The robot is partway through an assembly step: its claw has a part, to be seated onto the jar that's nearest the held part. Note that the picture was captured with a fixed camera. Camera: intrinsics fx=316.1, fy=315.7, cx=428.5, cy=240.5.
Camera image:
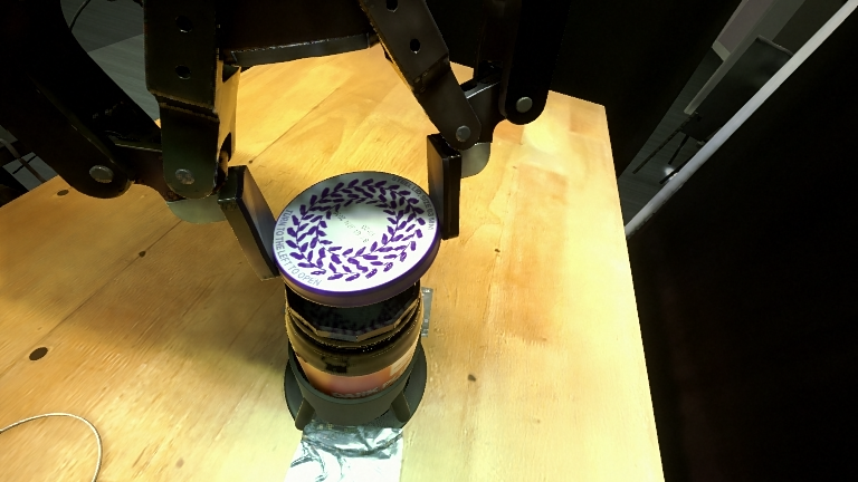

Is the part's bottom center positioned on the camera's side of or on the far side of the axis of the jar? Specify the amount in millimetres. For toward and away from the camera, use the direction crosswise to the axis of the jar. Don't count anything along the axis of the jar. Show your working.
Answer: Bottom at (360, 235), jar at (355, 271)
Gap along the axis ≈ 20.3 mm
Pushed straight on, it lands at (361, 263)
Its miss has a component of 7.9 px away from the camera
Scale that way ≈ 1.83 px/mm
Offset = 7.9 / 1.83 = 4.3 mm
Final answer: Far side, 4.3 mm
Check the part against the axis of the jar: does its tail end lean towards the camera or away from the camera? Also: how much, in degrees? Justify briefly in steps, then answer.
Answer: Bottom at (360, 235)
10 mm back along its center line: (355, 218)
If it were straight, that would be at (359, 218)
The difference has a component of 0.7 px away from the camera
At about 1.91 px/mm, that's 0.7 / 1.91 = 0.4 mm
Its tail end leans asin(0.4 / 10) = 2° that way, so its bottom points towards the camera
Final answer: Away, 2°
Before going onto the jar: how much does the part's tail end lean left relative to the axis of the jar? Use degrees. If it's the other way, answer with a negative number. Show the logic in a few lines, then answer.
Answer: Bottom at (360, 235)
10 mm back along its center line: (355, 218)
If it were straight, that would be at (359, 218)
The difference has a component of 4.3 px left
At about 2.66 px/mm, that's 4.3 / 2.66 = 1.6 mm
Its tail end leans asin(1.6 / 10) = 9° that way, so its bottom points right
Final answer: 9
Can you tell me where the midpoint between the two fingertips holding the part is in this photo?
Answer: (364, 253)
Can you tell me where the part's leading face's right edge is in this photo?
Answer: (439, 223)
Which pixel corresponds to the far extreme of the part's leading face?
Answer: (358, 183)
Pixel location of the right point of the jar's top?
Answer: (420, 267)
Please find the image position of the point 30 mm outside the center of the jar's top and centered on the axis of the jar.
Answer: (353, 227)
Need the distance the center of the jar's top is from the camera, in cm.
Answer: 14.6 cm
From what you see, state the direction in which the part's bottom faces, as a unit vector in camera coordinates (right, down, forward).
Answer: [0.02, 0.64, 0.77]
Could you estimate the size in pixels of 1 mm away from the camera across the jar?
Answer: 1.9
